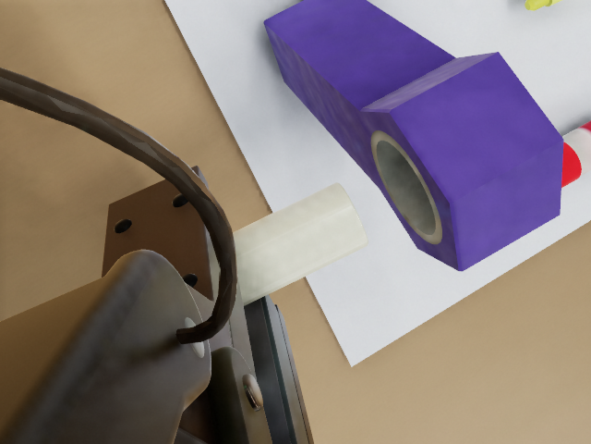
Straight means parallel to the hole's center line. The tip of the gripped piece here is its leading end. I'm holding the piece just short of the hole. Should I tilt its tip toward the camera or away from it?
Away from the camera.
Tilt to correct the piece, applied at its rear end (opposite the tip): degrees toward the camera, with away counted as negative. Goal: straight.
4.0°
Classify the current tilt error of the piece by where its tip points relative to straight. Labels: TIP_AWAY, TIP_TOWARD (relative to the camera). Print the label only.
TIP_TOWARD
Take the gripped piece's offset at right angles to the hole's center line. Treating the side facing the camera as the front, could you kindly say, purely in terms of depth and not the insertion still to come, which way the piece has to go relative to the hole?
Toward the front
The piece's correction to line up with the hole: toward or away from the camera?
Toward
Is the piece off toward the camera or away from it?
away
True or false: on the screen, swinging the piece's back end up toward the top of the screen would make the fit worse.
True
